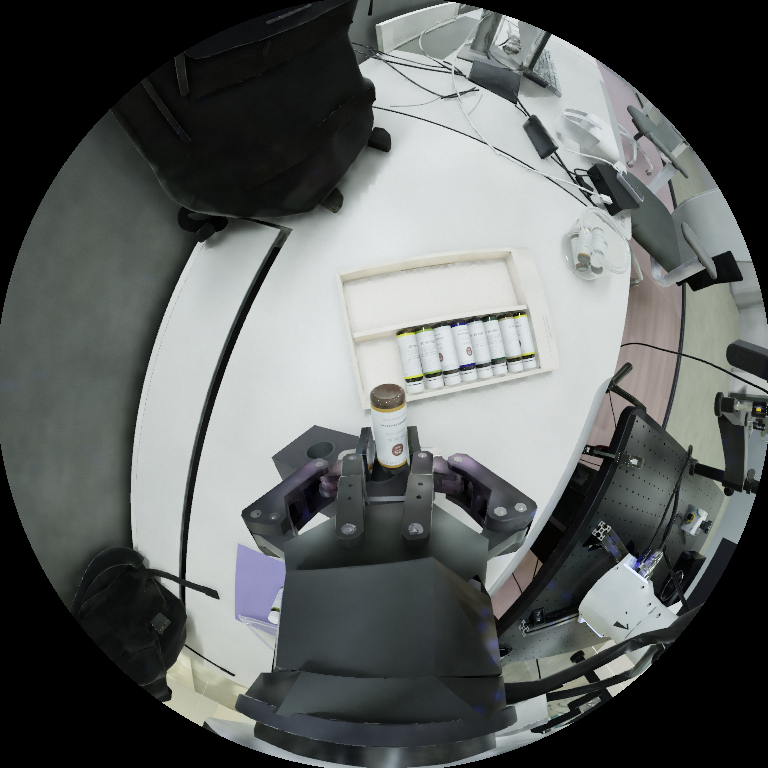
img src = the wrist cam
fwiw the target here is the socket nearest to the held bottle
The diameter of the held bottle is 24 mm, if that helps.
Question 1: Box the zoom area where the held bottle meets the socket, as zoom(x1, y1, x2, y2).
zoom(320, 360, 470, 510)
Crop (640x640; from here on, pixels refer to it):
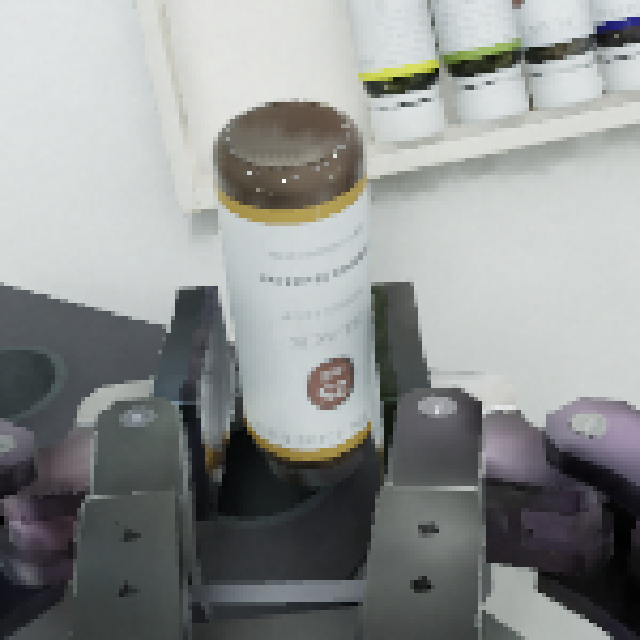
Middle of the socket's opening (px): [259, 469]
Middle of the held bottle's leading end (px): [314, 451]
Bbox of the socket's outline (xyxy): [190, 424, 330, 518]
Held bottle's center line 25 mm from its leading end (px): [306, 358]
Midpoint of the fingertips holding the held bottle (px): [303, 336]
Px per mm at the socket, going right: 5.2
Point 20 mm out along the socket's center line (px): [241, 388]
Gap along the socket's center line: 2.2 mm
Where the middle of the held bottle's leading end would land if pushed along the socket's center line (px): [315, 460]
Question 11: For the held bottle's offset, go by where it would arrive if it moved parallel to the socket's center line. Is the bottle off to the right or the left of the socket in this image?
The right
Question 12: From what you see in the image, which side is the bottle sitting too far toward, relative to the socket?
The right
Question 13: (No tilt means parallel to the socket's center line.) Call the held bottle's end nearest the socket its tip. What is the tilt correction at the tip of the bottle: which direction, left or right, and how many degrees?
Right, 4°
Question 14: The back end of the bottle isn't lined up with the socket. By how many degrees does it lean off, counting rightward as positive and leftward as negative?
+4°
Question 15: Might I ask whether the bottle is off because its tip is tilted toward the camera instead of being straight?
No
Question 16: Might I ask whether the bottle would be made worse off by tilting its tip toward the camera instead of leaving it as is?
No
